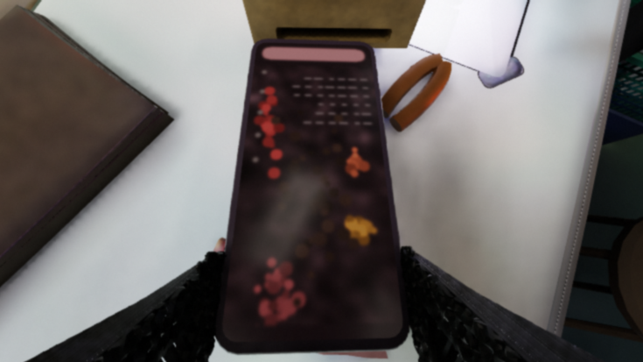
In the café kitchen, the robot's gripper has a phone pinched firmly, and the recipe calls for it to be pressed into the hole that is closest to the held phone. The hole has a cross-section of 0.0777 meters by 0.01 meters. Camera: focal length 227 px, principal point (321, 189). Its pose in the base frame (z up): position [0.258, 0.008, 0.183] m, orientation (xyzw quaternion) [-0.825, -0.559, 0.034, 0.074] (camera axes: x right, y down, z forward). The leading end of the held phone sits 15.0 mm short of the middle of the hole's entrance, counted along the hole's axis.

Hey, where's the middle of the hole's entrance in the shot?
(333, 35)

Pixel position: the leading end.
(313, 44)

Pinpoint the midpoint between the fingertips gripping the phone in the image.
(314, 260)

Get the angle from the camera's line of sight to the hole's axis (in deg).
36

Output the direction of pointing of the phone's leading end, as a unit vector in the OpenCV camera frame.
[-0.01, -0.94, 0.35]

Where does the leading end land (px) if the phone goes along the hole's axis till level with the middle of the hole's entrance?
(313, 28)

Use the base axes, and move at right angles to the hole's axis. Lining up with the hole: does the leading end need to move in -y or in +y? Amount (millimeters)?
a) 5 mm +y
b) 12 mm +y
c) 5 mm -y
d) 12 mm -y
b

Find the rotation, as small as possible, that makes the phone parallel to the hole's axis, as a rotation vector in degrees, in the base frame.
[0, 0, 0]

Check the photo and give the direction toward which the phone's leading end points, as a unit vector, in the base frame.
[-0.91, 0.36, -0.20]

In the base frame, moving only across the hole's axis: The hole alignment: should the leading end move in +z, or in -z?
-z

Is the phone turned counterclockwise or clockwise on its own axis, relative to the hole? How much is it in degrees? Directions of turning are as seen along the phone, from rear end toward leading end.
1° clockwise

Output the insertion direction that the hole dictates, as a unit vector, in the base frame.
[-0.91, 0.35, -0.20]

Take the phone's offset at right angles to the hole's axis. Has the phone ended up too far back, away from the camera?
No

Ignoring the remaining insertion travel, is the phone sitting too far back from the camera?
No.
